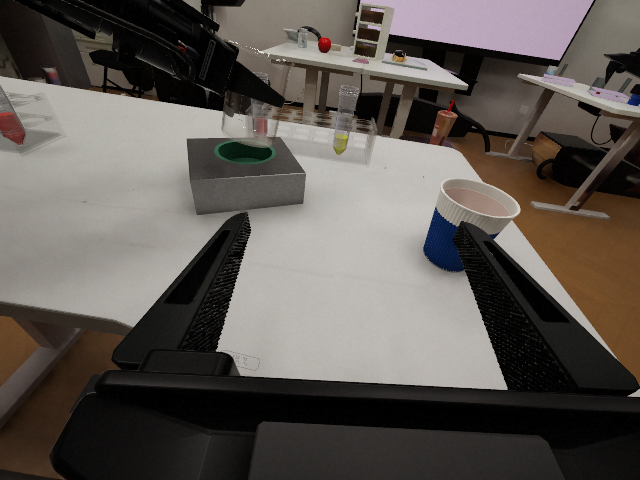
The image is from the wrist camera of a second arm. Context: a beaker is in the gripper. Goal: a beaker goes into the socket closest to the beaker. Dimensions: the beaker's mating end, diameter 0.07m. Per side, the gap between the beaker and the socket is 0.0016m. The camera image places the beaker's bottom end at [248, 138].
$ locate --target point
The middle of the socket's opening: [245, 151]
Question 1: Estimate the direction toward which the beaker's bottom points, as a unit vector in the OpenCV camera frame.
[-0.30, 0.80, 0.52]
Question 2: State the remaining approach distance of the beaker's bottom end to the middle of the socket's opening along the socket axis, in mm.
20.5 mm
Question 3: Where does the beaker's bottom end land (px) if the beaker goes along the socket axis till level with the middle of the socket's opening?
[248, 153]
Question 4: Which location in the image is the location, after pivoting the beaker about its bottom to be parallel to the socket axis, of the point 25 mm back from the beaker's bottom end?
[247, 119]
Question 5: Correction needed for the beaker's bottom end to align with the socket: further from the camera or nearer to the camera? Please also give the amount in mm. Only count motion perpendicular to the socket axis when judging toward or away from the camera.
Unclear from this view: probably between 2.0 mm further and 17.0 mm further. I'd look again from closer, or from another side.
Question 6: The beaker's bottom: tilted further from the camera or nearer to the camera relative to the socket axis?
nearer
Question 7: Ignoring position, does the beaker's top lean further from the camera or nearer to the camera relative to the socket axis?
further
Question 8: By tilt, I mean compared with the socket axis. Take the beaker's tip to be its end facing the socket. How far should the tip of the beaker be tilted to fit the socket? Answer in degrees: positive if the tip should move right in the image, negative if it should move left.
+12°
